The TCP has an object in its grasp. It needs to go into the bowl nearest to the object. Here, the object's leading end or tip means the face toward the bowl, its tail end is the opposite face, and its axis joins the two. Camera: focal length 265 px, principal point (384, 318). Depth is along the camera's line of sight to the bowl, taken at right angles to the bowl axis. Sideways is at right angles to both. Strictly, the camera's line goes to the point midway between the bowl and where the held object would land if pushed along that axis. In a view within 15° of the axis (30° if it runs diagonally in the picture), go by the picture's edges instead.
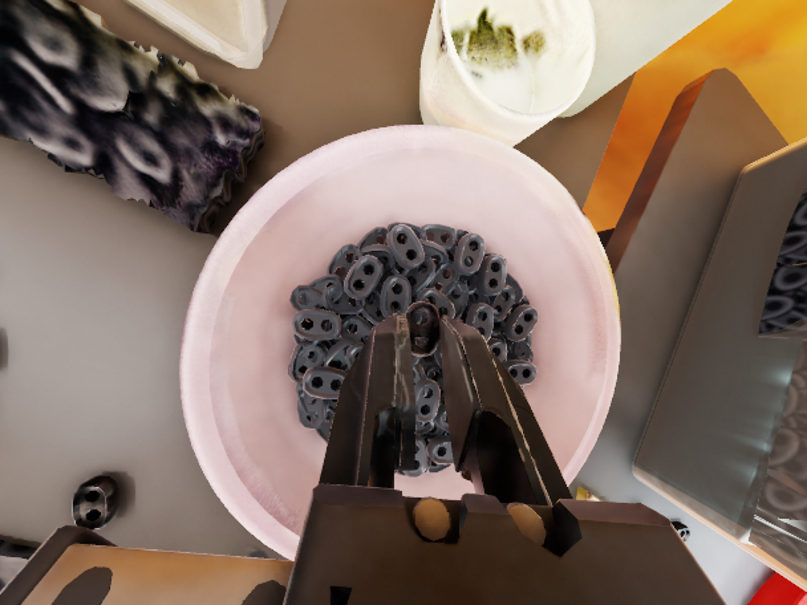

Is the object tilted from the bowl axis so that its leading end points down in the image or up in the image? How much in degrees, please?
up, 6°
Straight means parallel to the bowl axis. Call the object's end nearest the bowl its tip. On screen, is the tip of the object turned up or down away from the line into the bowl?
up
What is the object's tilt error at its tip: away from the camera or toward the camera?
The tip is off by 15° away from the camera.
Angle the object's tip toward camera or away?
toward
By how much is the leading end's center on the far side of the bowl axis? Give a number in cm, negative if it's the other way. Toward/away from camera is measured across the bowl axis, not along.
-1.78
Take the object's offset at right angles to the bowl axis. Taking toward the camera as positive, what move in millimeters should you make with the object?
-17.8 mm
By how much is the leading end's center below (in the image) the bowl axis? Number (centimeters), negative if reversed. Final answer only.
-0.83
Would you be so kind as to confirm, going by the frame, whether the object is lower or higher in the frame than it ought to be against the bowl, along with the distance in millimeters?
Higher, 8.3 mm
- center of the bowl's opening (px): (445, 359)
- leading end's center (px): (420, 328)
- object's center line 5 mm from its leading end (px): (421, 329)
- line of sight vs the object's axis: 8°
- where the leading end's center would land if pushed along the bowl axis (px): (417, 326)
